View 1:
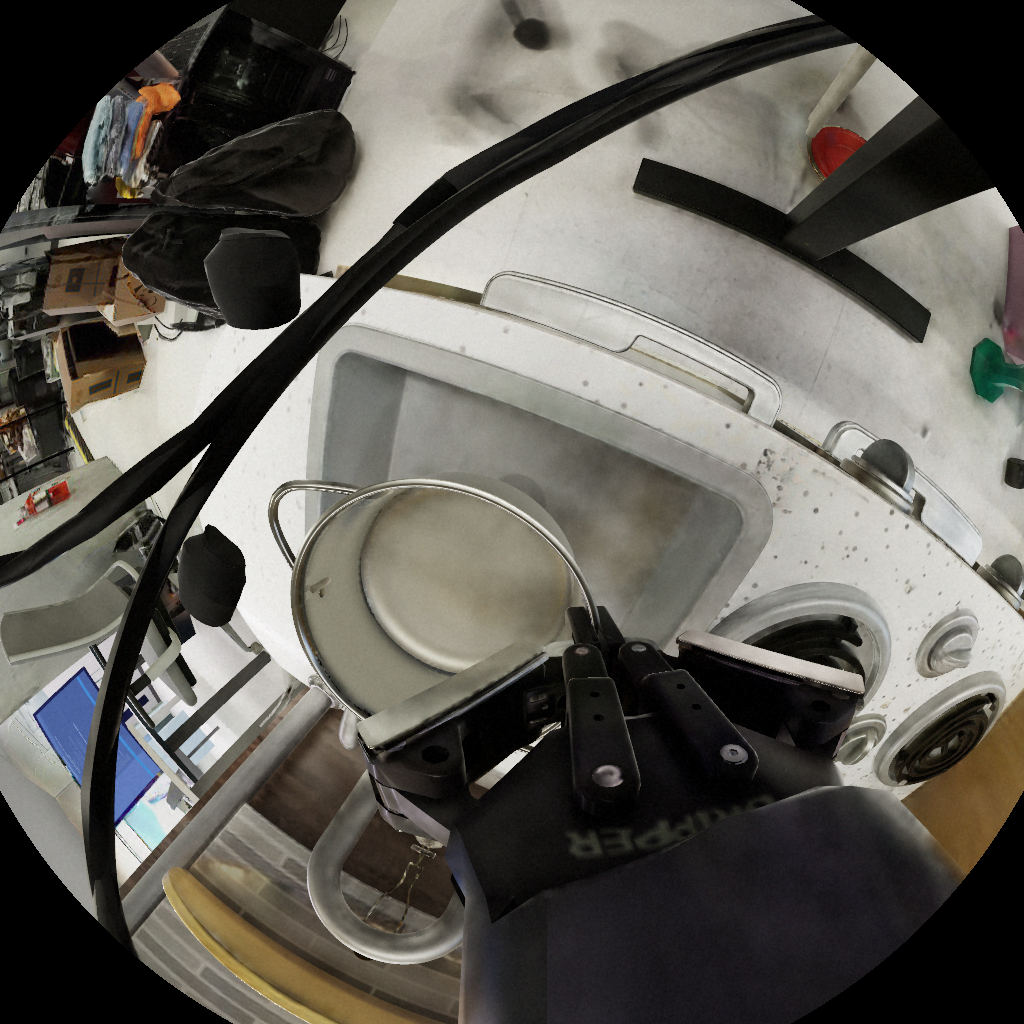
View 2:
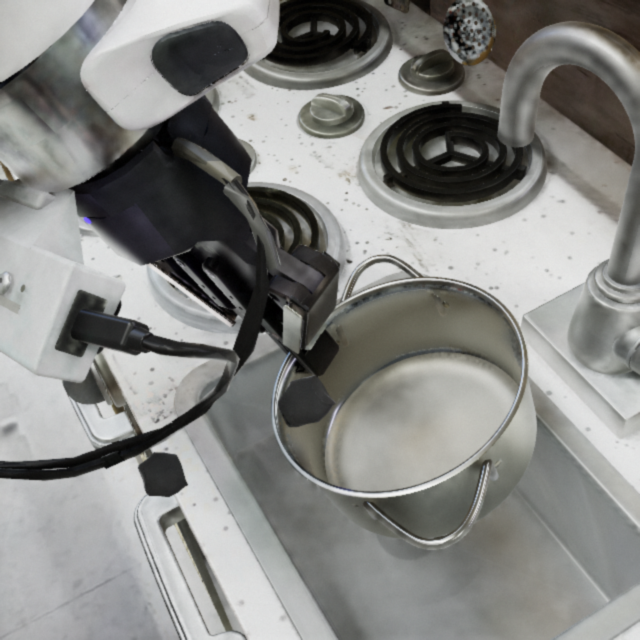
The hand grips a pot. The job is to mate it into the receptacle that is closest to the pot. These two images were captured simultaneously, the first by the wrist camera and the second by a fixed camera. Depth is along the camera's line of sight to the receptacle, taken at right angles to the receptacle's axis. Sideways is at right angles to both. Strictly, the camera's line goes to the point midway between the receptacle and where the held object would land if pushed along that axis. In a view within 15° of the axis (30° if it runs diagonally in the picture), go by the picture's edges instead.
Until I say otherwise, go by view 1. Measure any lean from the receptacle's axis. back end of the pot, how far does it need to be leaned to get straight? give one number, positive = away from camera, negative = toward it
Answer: +16°

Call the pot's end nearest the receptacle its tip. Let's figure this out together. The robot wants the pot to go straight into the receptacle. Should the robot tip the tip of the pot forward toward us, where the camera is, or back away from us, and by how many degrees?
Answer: Forward toward us, 16 degrees.

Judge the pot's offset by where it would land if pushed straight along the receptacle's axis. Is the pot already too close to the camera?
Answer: No

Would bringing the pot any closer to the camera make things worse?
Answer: No

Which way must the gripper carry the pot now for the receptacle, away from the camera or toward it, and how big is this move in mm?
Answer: Toward the camera, 12.5 mm.

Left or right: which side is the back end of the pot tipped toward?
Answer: Right

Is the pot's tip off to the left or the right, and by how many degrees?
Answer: The left, 5°

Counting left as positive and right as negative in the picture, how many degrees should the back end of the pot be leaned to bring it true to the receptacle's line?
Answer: 5°
